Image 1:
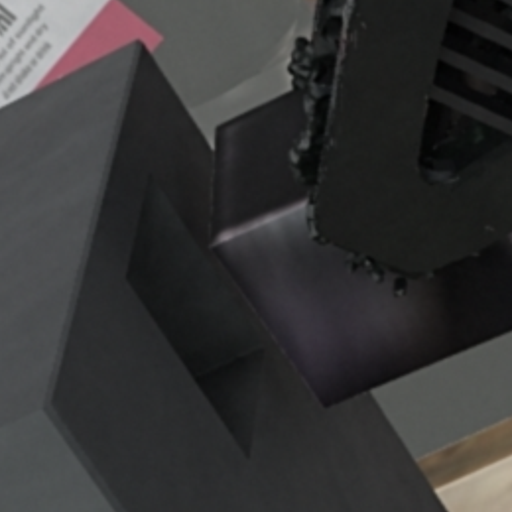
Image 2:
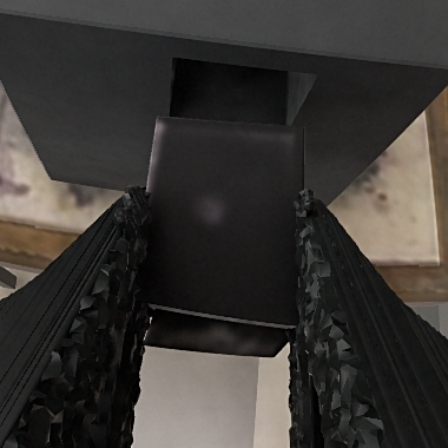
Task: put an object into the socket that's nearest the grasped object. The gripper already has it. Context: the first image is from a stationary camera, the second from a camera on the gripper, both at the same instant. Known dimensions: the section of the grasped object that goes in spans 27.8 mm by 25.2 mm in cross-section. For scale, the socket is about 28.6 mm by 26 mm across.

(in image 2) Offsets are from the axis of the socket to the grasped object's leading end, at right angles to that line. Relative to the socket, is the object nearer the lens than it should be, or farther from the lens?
Nearer
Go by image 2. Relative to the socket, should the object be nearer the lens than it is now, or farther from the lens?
Farther
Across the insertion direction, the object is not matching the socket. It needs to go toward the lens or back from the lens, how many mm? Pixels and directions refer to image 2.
Back from the lens, 2.0 mm.
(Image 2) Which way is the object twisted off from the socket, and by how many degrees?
Counterclockwise, 7.7°
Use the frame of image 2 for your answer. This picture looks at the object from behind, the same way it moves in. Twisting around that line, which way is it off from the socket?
Counterclockwise.
